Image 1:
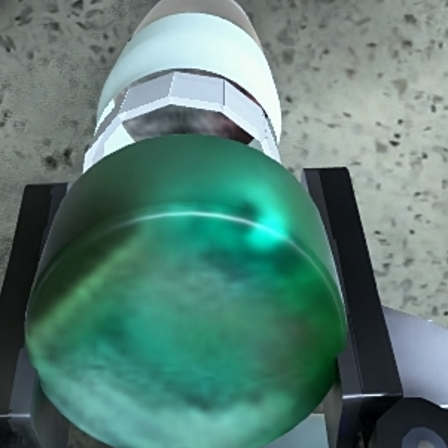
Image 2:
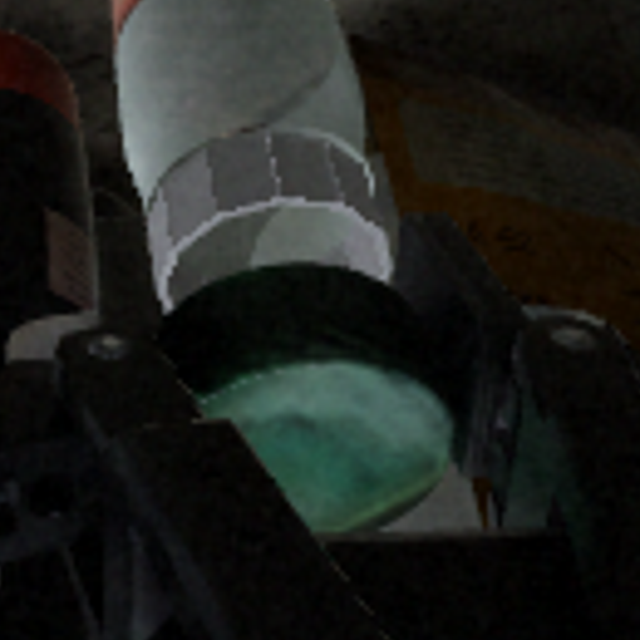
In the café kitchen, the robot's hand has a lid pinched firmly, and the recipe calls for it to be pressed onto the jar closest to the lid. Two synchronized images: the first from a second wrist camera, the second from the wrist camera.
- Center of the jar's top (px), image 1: [181, 194]
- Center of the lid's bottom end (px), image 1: [189, 255]
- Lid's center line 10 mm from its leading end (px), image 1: [188, 304]
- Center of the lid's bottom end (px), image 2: [281, 367]
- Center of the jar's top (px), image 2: [274, 279]
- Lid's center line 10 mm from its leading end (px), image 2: [293, 422]
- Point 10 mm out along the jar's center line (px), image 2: [285, 331]
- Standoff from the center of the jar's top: 0.0173 m
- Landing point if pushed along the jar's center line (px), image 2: [261, 274]
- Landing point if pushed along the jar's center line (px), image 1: [194, 199]
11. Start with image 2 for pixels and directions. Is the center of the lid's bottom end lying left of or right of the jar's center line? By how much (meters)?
0.0017 m left
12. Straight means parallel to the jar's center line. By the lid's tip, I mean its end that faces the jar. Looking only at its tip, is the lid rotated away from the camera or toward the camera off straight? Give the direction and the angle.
Away from the camera, 7°
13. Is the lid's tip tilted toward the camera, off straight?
No.
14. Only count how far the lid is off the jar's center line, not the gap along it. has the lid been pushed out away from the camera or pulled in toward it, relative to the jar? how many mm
pulled in toward the camera, 1.7 mm
